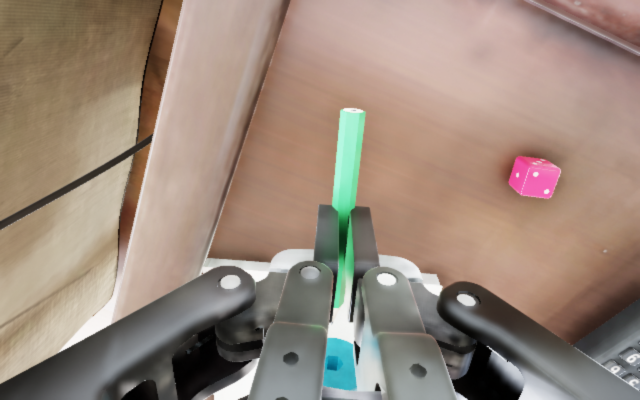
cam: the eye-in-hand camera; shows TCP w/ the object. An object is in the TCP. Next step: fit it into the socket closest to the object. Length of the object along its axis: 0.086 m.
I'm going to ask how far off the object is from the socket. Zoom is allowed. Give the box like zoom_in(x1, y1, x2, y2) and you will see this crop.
zoom_in(270, 300, 370, 400)
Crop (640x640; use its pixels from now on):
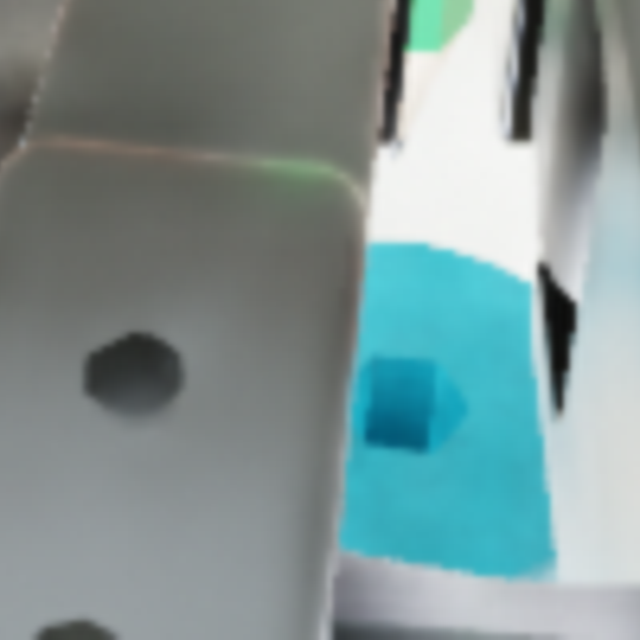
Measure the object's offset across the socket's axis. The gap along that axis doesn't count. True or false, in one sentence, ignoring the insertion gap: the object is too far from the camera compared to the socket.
False, it is not too far from the camera.
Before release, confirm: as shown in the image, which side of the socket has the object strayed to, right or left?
Left
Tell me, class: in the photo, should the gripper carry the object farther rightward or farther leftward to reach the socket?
It should carry it farther rightward.
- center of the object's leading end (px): (392, 160)
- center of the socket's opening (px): (403, 402)
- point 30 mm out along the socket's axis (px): (445, 51)
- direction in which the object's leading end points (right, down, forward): [-0.07, 0.91, 0.40]
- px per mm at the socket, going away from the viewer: 11.7
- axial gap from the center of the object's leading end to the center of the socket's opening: 23.2 mm
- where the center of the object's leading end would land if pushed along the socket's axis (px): (362, 429)
